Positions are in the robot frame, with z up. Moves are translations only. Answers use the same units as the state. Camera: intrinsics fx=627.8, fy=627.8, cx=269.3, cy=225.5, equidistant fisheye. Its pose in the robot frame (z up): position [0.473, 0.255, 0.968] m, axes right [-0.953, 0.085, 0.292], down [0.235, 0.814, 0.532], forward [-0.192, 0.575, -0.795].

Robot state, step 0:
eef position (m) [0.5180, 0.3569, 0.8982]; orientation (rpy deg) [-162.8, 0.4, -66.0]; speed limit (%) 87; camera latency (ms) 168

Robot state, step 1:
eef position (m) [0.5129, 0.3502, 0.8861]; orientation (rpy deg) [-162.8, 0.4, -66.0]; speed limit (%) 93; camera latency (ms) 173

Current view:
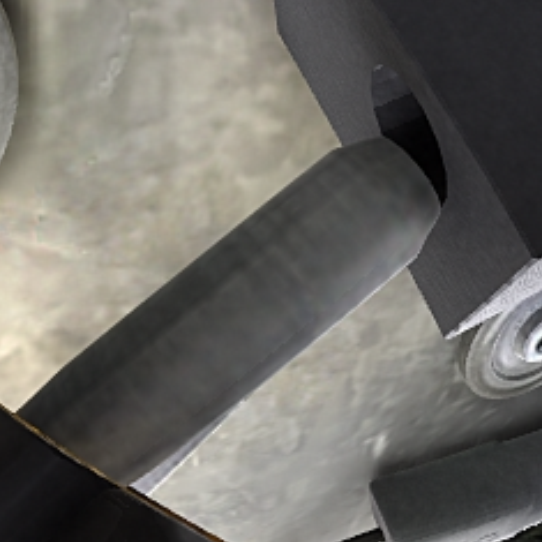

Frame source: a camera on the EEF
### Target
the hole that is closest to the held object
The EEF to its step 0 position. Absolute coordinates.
[0.5180, 0.3569, 0.8982]

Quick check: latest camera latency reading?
173 ms
